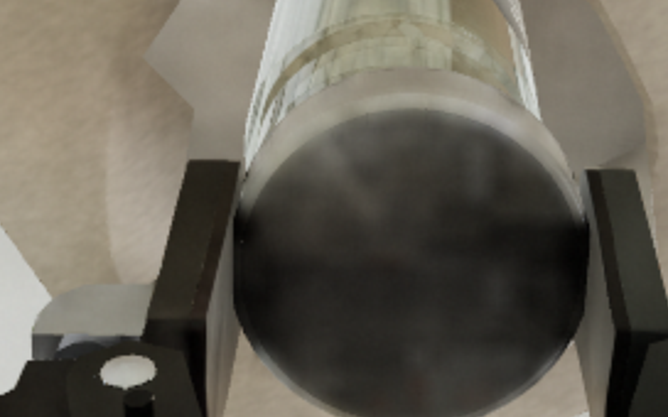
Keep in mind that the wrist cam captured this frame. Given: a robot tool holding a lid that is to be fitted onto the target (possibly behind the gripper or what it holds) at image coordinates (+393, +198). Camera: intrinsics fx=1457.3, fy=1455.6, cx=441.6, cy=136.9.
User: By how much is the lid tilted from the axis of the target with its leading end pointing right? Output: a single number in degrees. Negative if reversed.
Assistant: -1

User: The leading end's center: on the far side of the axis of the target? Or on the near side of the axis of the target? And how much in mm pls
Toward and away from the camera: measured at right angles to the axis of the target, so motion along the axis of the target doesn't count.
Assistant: 0 mm

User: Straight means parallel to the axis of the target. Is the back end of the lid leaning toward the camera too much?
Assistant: Yes

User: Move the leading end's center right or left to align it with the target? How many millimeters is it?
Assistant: Left, 2 mm

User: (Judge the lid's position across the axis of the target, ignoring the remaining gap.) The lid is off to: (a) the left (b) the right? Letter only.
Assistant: b
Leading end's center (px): (409, 232)
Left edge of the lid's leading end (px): (235, 230)
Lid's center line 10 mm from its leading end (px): (410, 262)
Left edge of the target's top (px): (249, 195)
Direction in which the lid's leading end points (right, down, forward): [-0.03, -0.31, 0.95]
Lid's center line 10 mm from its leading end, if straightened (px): (409, 272)
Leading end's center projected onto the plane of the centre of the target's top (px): (410, 195)
